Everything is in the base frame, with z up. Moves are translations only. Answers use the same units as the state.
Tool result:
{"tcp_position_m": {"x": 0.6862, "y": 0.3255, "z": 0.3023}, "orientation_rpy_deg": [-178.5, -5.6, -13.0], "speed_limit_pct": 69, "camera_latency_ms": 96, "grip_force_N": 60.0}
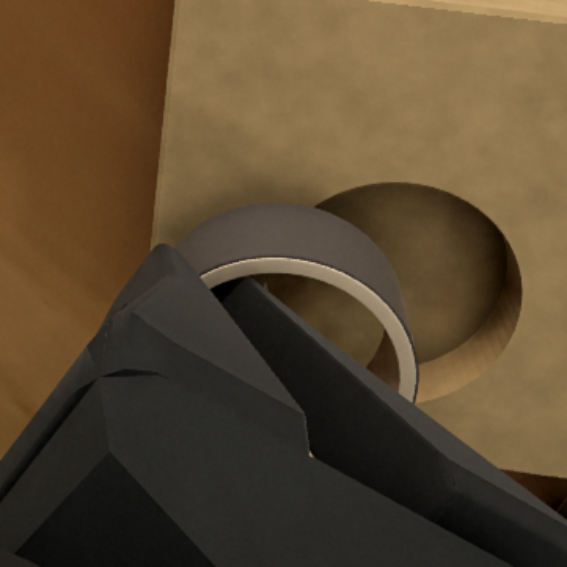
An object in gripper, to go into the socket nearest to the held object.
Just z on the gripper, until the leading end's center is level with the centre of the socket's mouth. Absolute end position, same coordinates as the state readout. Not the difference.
{"x": 0.6862, "y": 0.3255, "z": 0.3005}
